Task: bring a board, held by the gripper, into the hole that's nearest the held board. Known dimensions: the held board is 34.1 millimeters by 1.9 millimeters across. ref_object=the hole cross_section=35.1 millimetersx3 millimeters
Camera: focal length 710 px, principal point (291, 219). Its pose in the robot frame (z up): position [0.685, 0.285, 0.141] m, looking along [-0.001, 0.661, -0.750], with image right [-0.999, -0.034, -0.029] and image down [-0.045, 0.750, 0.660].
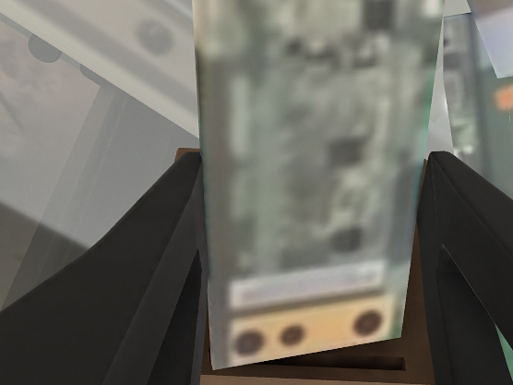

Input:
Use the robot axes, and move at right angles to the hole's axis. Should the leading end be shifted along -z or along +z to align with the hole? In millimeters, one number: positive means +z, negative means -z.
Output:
0
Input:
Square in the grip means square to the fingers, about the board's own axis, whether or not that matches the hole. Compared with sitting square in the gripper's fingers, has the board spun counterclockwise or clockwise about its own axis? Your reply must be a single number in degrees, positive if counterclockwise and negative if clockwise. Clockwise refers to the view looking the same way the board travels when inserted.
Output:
14
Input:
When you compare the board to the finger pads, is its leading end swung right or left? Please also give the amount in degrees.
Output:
0°
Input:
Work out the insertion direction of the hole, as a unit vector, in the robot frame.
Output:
[0.00, 1.00, 0.00]
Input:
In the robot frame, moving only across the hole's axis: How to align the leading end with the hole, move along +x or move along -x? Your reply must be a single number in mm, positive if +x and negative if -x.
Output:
0
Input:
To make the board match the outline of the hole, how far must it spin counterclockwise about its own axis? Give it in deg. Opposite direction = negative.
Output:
-17
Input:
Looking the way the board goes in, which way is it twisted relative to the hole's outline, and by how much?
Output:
Counterclockwise, 17°
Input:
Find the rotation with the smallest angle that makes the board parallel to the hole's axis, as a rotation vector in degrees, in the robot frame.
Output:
[-10, 0, -1]
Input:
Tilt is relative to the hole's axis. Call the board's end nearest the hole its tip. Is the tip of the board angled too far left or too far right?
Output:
Too far right
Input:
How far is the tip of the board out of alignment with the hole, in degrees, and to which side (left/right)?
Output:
2 degrees, right
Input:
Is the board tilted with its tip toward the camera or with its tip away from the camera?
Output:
It's tilted 10° with its tip toward the camera.
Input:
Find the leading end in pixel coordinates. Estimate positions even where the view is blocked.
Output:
(308, 349)
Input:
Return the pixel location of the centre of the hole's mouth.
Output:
(306, 359)
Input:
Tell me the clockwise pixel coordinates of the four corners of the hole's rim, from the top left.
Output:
(208, 348), (404, 357), (405, 370), (206, 362)
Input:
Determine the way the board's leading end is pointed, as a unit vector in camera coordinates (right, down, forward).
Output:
[-0.02, 0.85, 0.52]
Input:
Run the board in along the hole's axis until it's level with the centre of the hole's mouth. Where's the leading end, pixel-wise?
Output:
(307, 359)
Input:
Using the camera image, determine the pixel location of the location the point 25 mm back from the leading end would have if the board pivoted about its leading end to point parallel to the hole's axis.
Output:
(316, 246)
